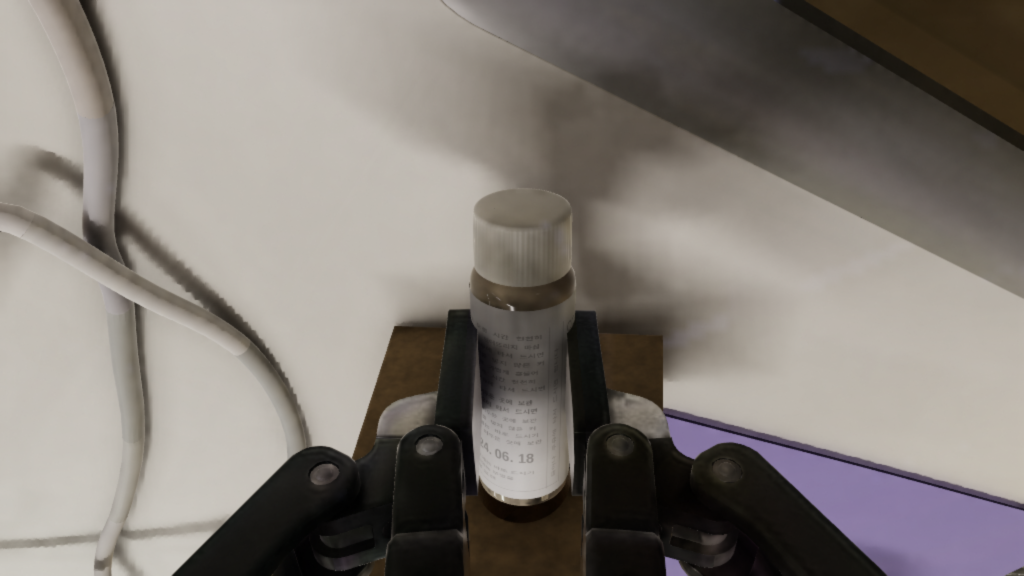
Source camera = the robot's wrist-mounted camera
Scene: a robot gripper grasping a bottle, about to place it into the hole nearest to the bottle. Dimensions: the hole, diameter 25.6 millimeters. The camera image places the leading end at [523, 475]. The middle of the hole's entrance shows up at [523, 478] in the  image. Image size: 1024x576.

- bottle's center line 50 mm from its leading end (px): [522, 316]
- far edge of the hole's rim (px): [516, 439]
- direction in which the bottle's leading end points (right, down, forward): [0.01, 0.86, 0.51]
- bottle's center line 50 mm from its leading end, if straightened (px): [501, 356]
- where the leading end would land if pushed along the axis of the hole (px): [524, 484]

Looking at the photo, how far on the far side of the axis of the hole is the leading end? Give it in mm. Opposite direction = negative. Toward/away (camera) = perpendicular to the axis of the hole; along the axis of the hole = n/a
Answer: -2

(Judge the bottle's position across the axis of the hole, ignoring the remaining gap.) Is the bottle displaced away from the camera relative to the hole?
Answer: No

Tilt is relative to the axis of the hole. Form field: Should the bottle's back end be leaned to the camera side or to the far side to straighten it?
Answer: The back end should be leaned 14° to the camera side.

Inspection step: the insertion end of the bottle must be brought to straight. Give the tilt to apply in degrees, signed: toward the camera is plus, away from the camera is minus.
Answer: -14°

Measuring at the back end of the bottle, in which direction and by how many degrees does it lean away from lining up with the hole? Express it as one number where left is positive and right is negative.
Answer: -7°

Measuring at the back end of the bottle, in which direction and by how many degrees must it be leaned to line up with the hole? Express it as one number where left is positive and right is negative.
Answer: +7°
